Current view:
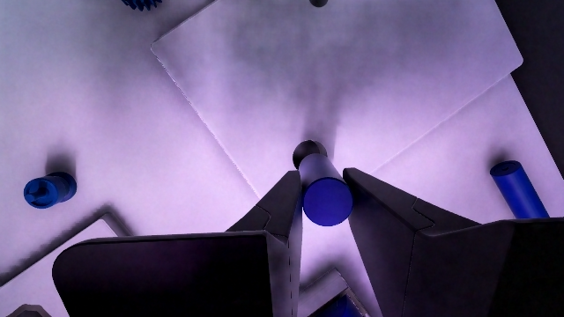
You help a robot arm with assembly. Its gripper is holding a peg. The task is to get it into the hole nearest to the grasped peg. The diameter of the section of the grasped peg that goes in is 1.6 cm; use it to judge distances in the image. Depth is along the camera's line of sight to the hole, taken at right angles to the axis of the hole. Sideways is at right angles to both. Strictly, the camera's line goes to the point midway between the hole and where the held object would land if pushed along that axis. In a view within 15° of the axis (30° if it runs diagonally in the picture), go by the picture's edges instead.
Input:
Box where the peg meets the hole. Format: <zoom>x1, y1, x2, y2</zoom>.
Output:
<zoom>270, 70, 420, 220</zoom>
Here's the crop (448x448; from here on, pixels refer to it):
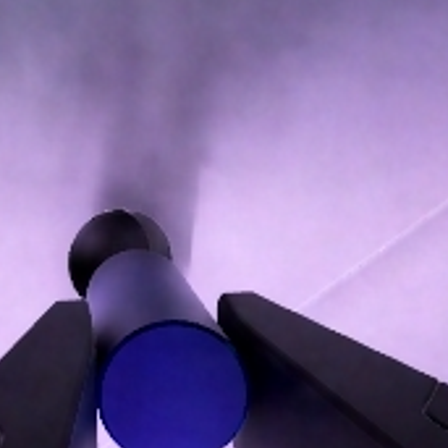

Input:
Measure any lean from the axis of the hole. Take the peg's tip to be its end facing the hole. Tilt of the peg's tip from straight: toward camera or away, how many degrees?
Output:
Away, 7°

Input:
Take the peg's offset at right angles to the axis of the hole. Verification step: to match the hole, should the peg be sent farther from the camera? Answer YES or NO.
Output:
NO

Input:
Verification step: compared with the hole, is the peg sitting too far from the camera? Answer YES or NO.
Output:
YES

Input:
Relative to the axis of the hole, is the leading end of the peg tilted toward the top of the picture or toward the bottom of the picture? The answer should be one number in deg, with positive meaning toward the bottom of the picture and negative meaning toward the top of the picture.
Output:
-7

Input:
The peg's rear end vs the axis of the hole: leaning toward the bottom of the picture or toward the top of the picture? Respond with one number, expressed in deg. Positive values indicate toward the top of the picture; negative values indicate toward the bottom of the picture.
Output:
-7
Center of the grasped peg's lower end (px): [137, 298]
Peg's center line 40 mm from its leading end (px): [164, 369]
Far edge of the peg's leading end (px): [180, 324]
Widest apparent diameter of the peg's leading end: 102 px
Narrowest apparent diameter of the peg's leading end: 98 px
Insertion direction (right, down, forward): [-0.14, -0.12, 0.98]
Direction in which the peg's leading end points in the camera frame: [0.03, -0.16, 0.99]

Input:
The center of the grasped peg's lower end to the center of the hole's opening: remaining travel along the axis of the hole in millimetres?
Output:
Can't tell exactly when looking along the axis: roughly 0 to 11 mm. A look from the side would settle it.
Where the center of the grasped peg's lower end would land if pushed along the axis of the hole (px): [131, 295]
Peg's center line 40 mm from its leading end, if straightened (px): [223, 352]
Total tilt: 10°
